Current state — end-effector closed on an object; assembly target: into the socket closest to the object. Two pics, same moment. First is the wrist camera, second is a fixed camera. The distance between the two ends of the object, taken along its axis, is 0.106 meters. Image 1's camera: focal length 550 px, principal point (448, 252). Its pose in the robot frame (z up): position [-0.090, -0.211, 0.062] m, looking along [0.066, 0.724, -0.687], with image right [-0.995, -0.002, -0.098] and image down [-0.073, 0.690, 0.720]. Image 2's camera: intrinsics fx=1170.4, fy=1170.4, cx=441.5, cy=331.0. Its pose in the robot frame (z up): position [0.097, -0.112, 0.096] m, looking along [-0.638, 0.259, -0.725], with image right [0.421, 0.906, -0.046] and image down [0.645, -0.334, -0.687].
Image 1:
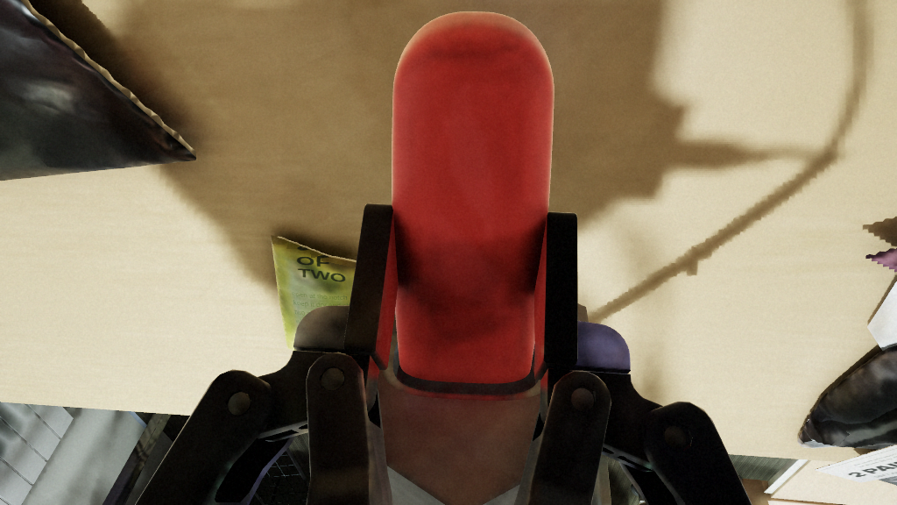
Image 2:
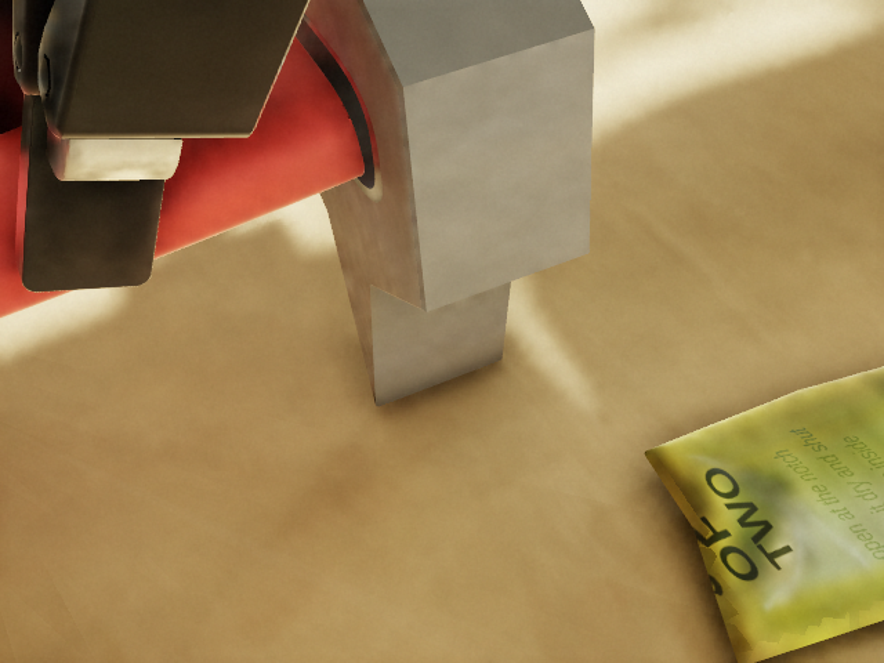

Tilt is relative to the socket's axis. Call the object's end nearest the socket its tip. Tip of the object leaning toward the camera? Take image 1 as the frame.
Yes

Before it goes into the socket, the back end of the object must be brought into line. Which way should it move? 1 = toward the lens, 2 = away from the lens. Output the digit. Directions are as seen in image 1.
1

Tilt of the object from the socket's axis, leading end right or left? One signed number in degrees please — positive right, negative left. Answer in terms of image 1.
1

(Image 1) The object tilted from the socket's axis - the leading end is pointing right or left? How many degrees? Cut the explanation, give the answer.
1° right

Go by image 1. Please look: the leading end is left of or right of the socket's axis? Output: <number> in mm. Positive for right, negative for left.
-0.5
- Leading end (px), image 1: (465, 358)
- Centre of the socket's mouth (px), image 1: (466, 359)
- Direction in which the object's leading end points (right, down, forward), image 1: [0.00, 0.76, 0.65]
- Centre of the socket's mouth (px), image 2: (326, 94)
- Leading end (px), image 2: (321, 95)
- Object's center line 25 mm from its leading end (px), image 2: (201, 144)
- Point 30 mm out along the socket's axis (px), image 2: (177, 139)
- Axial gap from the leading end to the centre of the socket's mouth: 1.1 mm
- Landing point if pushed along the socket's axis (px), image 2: (327, 93)
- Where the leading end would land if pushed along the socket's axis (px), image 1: (465, 360)
